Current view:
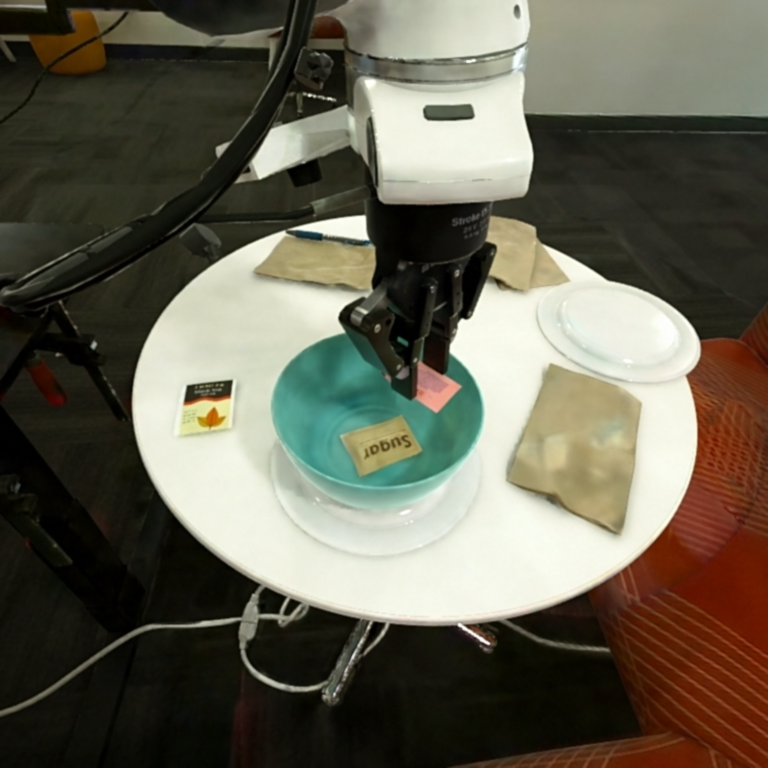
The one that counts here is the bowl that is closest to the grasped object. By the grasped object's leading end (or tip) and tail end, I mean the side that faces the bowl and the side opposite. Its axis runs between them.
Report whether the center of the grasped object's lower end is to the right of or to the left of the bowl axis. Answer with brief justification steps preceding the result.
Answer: Leading end at [420, 384], bowl at [378, 397]
Gap along the axis ≈ 9.9 mm
Pushed straight in, it lands at [419, 393]
Its miss has a component of 40.3 px to the right
Scale that way ≈ 1.23 px/mm
Offset = 40.3 / 1.23 = 32.8 mm
Final answer: right

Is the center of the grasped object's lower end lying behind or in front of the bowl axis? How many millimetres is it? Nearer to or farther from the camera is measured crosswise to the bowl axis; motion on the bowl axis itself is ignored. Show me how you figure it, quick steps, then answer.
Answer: Leading end at [420, 384], bowl at [378, 397]
Gap along the axis ≈ 9.9 mm
Pushed straight in, it lands at [419, 393]
Its miss has a component of 7.7 px away from the viewer
Scale that way ≈ 0.91 px/mm
Offset = 7.7 / 0.91 = 8.5 mm
Final answer: behind, 8.5 mm

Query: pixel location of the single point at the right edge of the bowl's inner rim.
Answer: [482, 406]

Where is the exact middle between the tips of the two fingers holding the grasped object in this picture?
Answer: [418, 381]

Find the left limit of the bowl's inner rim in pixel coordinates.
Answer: [275, 388]

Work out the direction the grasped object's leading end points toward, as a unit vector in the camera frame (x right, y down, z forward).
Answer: [-0.03, 0.69, 0.72]

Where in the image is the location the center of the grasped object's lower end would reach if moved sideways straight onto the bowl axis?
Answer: [378, 389]
